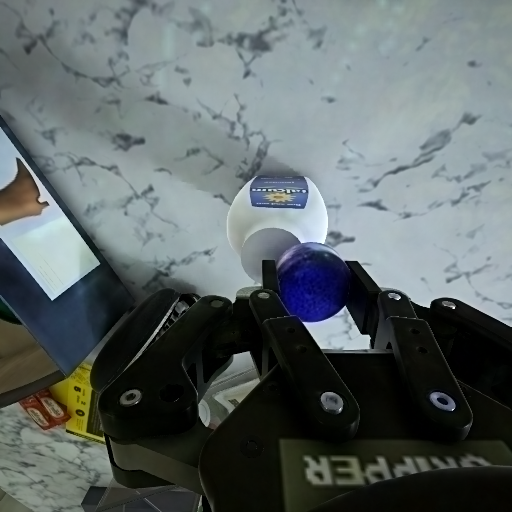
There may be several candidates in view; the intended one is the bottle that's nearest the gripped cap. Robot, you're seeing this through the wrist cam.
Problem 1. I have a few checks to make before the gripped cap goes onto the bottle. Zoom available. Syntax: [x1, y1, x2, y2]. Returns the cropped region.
[230, 160, 440, 370]
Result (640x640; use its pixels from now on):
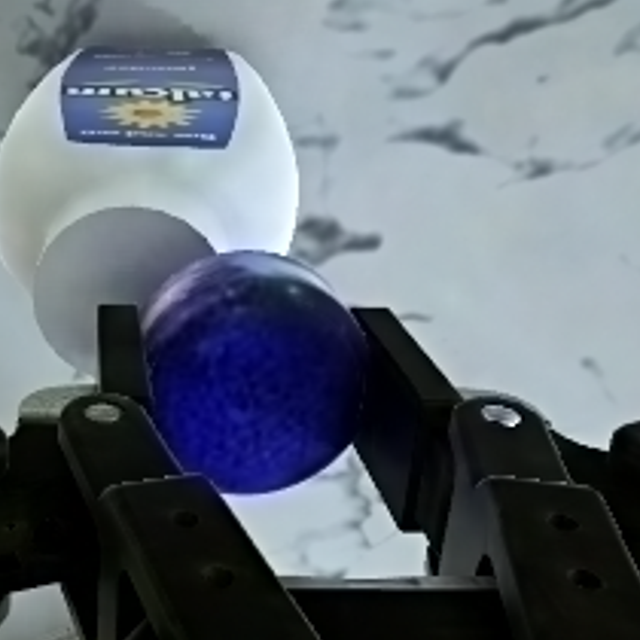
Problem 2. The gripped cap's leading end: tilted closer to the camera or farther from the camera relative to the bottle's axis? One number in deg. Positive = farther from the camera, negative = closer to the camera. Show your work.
Leading end at [238, 355]
10 mm back along its center line: [249, 381]
If it were straight, that would be at [241, 384]
The difference has a component of 2.9 px closer to the camera
At about 5.2 px/mm, that's 2.9 / 5.2 = 0.6 mm
Its rear end leans asin(0.6 / 10) = 3° that way, so its leading end points farther from the camera
Final answer: 3
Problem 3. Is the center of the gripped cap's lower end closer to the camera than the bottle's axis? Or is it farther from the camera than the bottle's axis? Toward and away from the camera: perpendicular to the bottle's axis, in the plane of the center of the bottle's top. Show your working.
Leading end at [238, 355], bottle at [129, 299]
Gap along the axis ≈ 7.9 mm
Pushed straight on, it lands at [236, 335]
Its miss has a component of 34.3 px farther from the camera
Scale that way ≈ 4.88 px/mm
Offset = 34.3 / 4.88 = 7.0 mm
Final answer: Farther
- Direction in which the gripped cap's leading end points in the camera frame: [-0.02, -0.36, 0.93]
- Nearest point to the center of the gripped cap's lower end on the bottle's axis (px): [127, 318]
